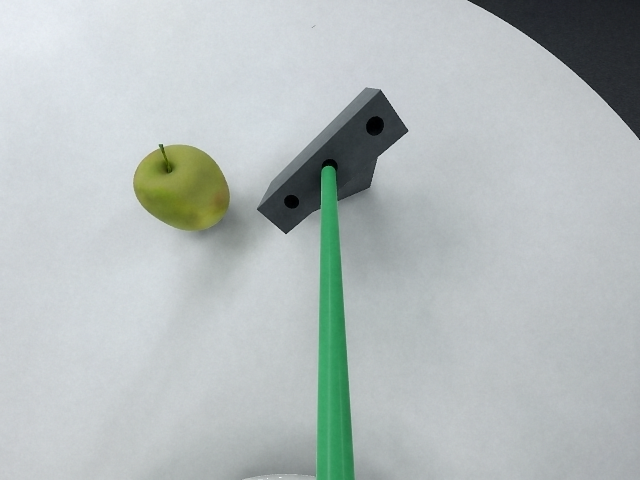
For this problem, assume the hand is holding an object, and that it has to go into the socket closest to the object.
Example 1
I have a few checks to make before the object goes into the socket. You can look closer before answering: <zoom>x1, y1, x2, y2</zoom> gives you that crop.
<zoom>280, 130, 380, 230</zoom>
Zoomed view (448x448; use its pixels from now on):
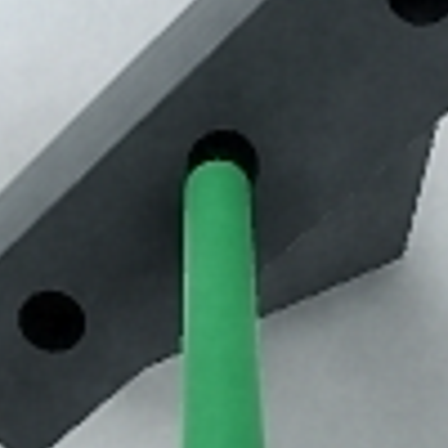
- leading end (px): (217, 189)
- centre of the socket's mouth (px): (222, 167)
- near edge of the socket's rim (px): (221, 129)
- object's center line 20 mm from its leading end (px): (219, 280)
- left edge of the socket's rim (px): (186, 169)
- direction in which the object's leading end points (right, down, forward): [0.01, -0.70, 0.71]
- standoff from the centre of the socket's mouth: 0.6 cm
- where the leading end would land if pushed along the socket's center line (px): (216, 174)
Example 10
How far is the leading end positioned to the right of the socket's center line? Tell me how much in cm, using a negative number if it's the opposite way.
-0.1
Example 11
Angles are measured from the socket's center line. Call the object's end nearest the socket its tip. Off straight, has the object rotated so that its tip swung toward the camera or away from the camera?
Toward the camera
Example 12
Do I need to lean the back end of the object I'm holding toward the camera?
Yes.
